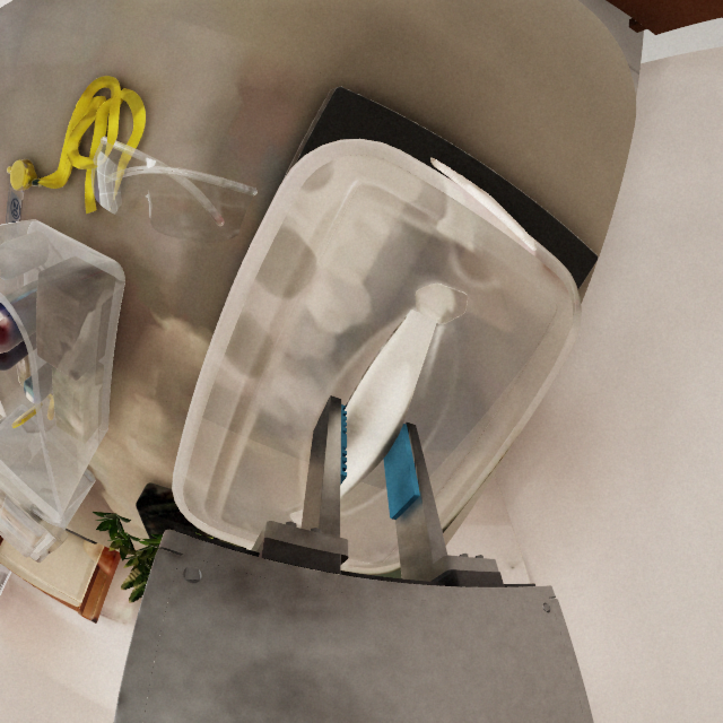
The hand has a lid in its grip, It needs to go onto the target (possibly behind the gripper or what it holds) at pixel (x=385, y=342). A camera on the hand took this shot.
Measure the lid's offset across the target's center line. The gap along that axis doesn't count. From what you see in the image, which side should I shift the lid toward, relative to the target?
The right

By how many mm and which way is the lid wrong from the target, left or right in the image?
12 mm left

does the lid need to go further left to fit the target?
no

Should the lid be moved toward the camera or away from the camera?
toward the camera

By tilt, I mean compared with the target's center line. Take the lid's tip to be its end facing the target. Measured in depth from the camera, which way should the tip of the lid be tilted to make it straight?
Toward the camera

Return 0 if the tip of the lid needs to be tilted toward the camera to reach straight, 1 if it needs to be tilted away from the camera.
0

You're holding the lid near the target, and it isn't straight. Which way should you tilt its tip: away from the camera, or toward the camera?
toward

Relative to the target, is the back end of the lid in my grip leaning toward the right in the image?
Yes
